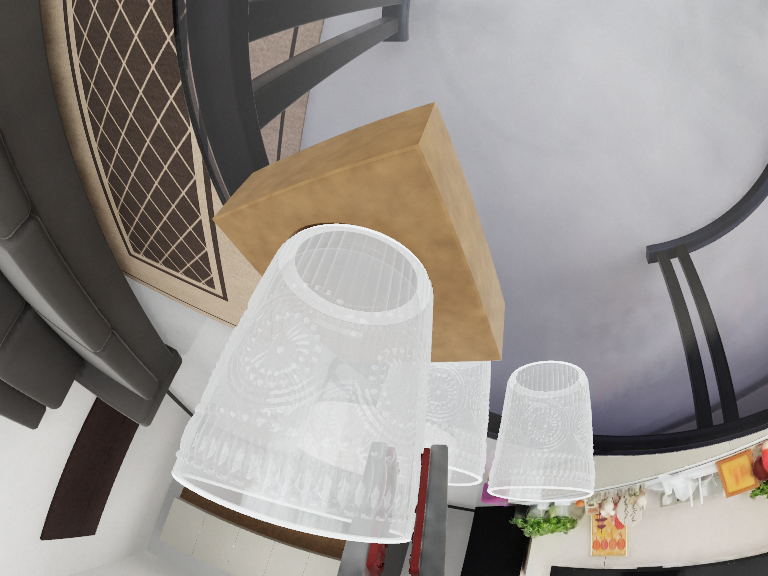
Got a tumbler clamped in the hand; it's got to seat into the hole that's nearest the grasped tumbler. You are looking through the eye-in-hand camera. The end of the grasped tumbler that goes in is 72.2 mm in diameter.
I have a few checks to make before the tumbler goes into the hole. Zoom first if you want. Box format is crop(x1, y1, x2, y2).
crop(120, 106, 590, 576)
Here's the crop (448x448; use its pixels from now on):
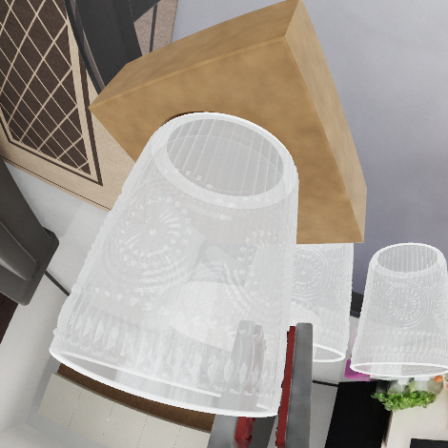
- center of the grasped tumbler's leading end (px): (223, 162)
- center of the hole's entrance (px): (222, 170)
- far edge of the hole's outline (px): (208, 205)
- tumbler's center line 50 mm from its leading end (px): (194, 266)
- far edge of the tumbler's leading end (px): (210, 195)
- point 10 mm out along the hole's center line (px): (216, 186)
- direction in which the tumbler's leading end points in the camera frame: [0.18, -0.79, 0.58]
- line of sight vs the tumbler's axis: 53.8 deg
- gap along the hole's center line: 2.1 mm
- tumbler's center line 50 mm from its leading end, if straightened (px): (184, 262)
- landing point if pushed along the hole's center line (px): (225, 159)
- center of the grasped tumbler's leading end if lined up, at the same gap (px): (221, 173)
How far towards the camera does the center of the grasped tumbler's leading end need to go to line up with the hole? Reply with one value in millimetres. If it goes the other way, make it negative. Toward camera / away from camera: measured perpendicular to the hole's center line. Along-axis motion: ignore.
-8.9
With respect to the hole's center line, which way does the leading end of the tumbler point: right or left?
left
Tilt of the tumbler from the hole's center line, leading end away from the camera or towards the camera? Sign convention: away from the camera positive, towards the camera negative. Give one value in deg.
-1.2
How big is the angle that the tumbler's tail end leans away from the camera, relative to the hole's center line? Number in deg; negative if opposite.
1.2
